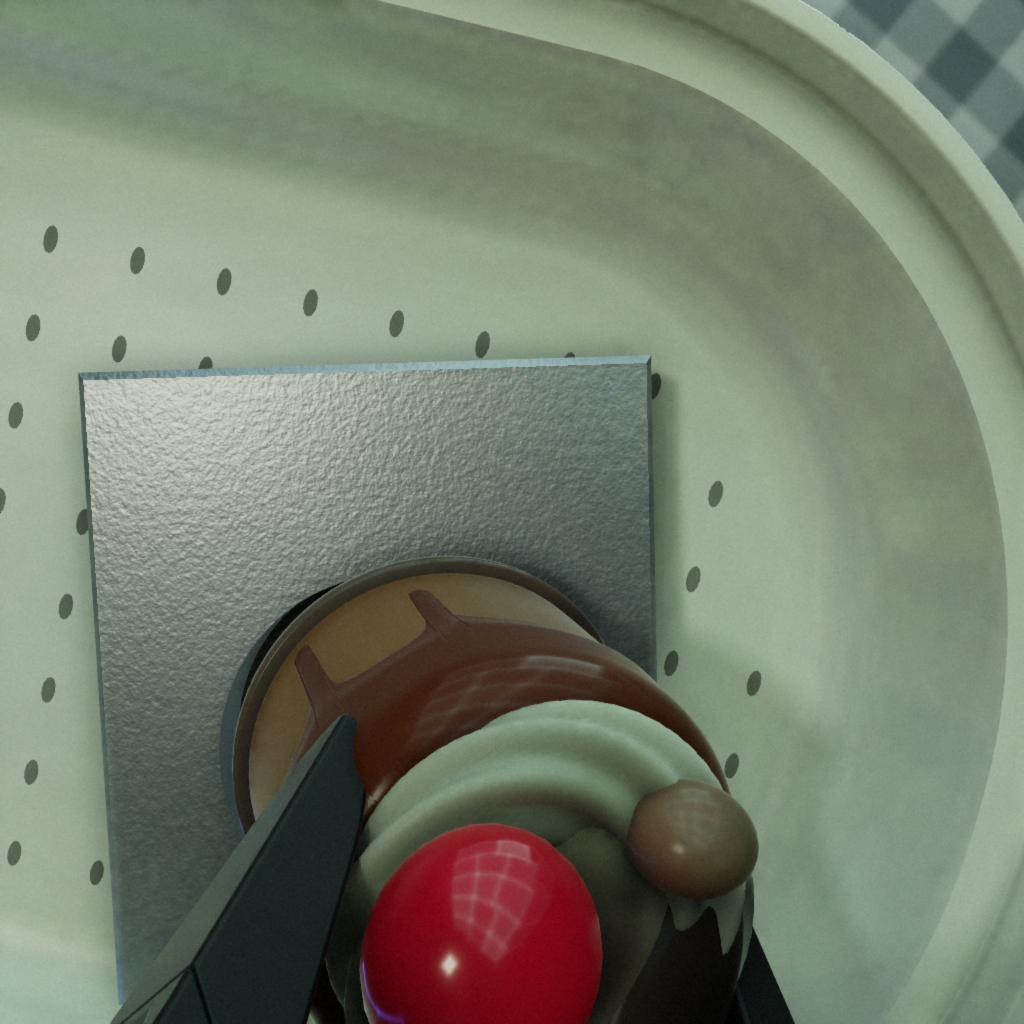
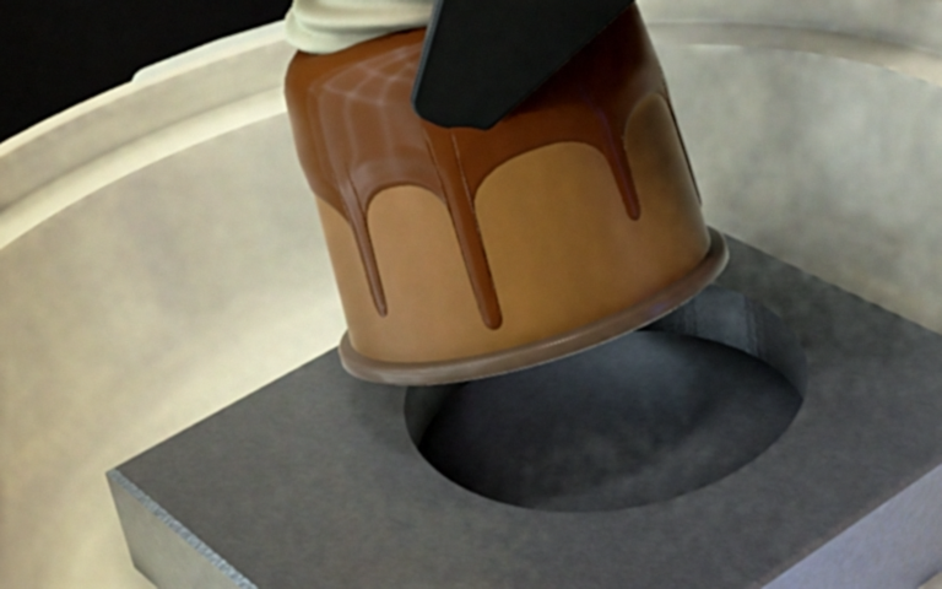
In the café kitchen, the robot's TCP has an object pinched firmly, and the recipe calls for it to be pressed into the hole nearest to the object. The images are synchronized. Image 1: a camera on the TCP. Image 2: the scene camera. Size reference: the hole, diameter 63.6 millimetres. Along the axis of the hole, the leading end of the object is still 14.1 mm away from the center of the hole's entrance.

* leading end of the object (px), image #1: (437, 747)
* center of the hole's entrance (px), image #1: (404, 756)
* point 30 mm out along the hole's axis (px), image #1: (379, 825)
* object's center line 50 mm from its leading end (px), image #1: (545, 908)
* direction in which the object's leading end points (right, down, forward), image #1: [-0.31, -0.13, 0.94]
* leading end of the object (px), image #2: (534, 309)
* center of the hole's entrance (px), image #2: (603, 383)
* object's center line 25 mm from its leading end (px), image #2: (489, 157)
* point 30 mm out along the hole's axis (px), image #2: (580, 221)
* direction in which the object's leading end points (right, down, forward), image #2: [0.29, 0.92, 0.25]
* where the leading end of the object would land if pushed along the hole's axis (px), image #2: (546, 383)
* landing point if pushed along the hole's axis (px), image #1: (444, 721)
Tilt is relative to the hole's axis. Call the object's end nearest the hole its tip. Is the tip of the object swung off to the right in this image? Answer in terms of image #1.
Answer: No.
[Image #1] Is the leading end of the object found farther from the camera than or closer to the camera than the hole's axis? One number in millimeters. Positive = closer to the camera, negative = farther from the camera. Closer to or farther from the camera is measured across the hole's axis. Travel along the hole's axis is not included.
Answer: +7.9
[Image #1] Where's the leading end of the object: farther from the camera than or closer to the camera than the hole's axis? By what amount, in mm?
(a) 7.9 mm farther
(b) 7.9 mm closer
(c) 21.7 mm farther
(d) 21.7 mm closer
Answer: b
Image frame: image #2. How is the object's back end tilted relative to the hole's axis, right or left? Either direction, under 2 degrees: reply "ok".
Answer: left
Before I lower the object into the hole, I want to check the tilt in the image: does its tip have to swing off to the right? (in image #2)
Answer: No
